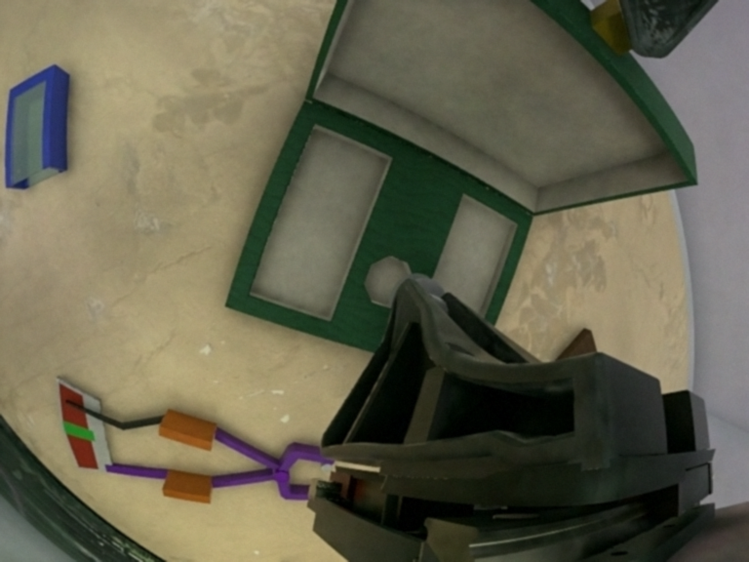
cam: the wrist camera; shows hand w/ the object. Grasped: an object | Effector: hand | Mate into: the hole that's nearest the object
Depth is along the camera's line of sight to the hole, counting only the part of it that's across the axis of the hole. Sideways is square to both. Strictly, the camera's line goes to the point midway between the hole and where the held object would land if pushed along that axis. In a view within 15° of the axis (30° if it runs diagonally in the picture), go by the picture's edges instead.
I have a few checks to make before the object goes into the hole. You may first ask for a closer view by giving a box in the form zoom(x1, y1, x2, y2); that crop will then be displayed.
zoom(350, 230, 480, 360)
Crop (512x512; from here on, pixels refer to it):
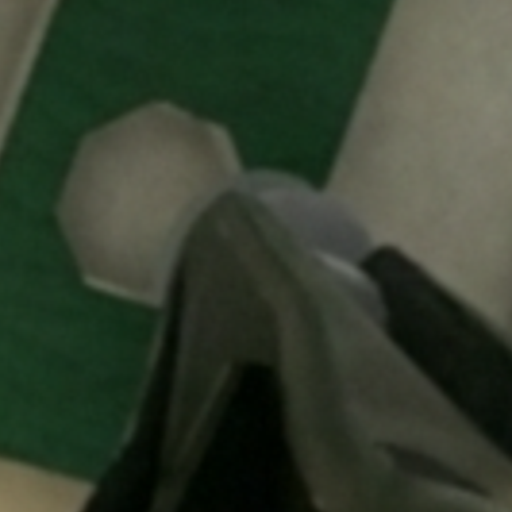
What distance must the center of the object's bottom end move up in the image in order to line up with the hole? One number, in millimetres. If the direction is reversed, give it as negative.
1.4
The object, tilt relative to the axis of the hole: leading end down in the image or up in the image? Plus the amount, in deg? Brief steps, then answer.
Leading end at (251, 268)
10 mm back along its center line: (277, 290)
If it were straight, that would be at (282, 285)
The difference has a component of 6.6 px down in the image
At about 8.25 px/mm, that's 6.6 / 8.25 = 0.8 mm
Its back end leans asin(0.8 / 10) = 5° that way, so its leading end points up in the image
=> Up, 5°
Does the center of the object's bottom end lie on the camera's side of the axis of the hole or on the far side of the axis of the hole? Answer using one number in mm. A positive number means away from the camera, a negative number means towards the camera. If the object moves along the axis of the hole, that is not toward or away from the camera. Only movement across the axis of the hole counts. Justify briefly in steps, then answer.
Leading end at (251, 268), hole at (158, 206)
Gap along the axis ≈ 30.8 mm
Pushed straight in, it lands at (174, 225)
Its miss has a component of 22.8 px away from the camera
Scale that way ≈ 6.23 px/mm
Offset = 22.8 / 6.23 = 3.7 mm
=> 3.7
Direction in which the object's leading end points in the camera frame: [-0.20, -0.22, 0.96]
